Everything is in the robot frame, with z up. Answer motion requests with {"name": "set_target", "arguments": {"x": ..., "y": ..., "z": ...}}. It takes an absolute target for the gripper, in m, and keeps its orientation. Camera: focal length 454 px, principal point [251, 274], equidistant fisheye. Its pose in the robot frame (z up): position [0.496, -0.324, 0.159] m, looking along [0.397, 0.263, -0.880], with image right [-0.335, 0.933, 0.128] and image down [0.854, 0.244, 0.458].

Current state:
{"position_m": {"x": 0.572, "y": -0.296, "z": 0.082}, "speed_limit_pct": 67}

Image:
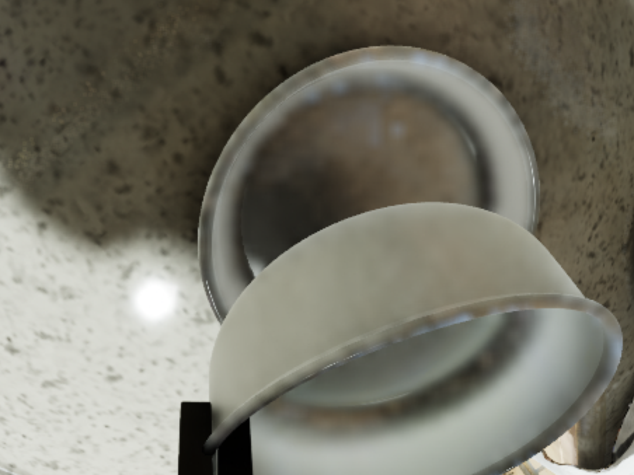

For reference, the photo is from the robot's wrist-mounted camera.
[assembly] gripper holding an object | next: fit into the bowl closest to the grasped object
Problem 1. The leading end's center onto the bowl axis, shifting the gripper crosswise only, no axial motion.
{"name": "set_target", "arguments": {"x": 0.554, "y": -0.288, "z": 0.082}}

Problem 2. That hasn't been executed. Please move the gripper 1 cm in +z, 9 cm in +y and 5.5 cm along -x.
{"name": "set_target", "arguments": {"x": 0.517, "y": -0.206, "z": 0.092}}
